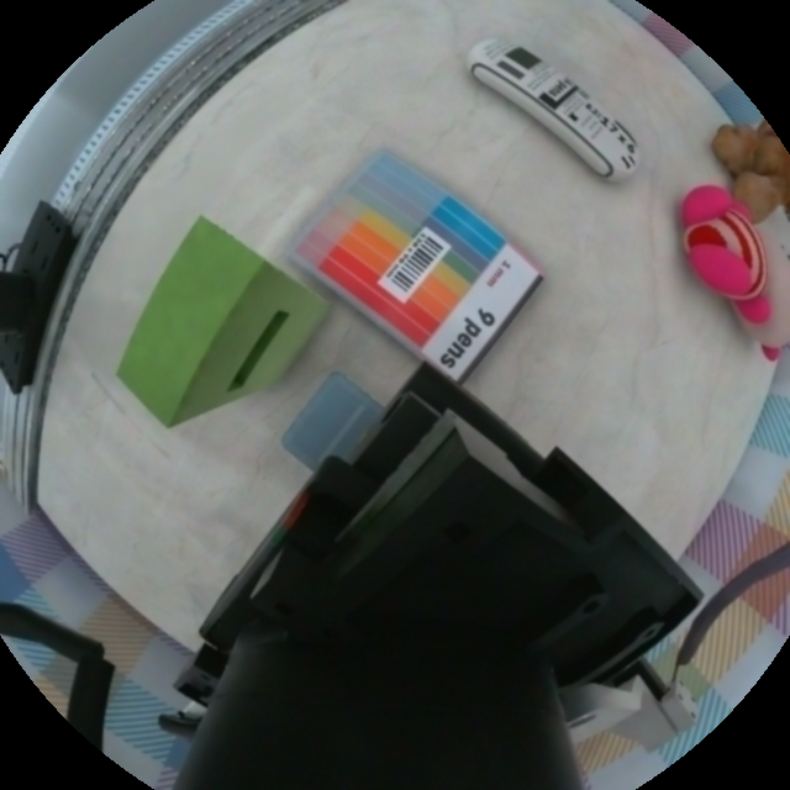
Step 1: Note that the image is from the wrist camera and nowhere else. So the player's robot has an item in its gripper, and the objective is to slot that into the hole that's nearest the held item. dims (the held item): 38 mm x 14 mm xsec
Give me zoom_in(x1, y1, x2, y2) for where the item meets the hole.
zoom_in(170, 240, 380, 450)
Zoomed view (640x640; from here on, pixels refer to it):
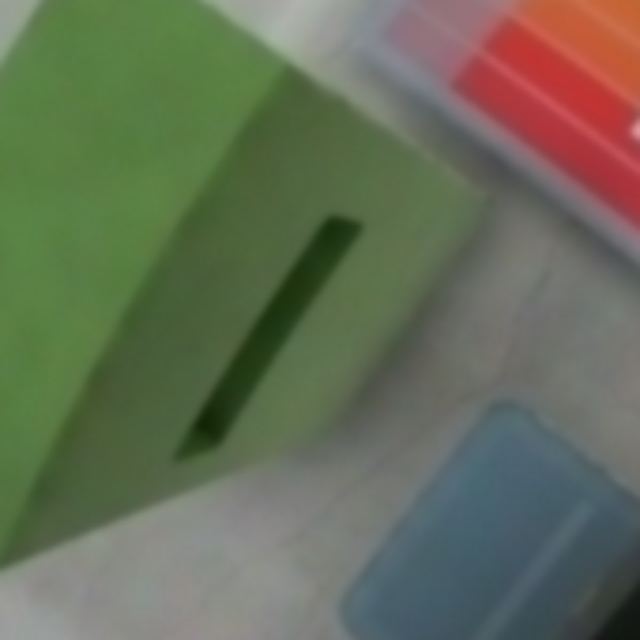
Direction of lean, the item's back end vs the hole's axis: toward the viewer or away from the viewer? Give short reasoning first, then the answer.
If it were straight, the item would be seen about 86° from end-on
It's seen about 80° from end-on
Its back end leans 86 - 80 = 6° toward the viewer, so its leading end points away from the viewer
Answer: Toward
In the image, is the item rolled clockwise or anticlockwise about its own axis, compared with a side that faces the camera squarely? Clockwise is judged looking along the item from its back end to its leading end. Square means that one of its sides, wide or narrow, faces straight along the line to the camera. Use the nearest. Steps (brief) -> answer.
Across its leading end, its midline runs from (343, 607) to (504, 399)
Square to the camera, that would run from (339, 608) to (505, 401)
So it's rolled about 7° anticlockwise
Answer: Anticlockwise
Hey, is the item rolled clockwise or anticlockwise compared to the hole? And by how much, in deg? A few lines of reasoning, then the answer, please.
Across its leading end, its midline runs from (343, 607) to (504, 399)
Matched to the hole, that would run from (351, 603) to (499, 397)
So it's rolled about 11° clockwise
Answer: 11° clockwise
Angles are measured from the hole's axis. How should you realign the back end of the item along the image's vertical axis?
Tilt it up
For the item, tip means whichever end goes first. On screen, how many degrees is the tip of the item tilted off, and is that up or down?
2°, up
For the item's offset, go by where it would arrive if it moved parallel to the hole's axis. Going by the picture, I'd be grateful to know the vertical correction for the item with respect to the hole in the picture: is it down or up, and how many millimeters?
Up, 4.7 mm
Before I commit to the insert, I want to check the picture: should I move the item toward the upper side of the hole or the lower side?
Move it toward the upper side in the picture.
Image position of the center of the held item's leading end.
(421, 504)
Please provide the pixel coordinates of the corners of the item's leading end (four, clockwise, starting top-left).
(497, 392), (510, 405), (356, 603), (328, 612)
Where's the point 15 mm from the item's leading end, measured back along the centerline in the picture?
(508, 573)
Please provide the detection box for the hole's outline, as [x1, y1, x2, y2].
[168, 213, 367, 465]
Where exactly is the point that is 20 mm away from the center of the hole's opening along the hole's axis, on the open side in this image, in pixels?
(376, 426)
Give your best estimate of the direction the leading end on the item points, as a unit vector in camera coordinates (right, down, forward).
[-0.79, -0.62, -0.01]
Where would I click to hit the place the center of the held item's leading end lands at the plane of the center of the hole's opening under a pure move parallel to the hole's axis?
(245, 366)
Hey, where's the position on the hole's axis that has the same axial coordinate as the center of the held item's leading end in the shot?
(442, 476)
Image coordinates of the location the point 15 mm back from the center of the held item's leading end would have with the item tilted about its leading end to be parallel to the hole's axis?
(510, 570)
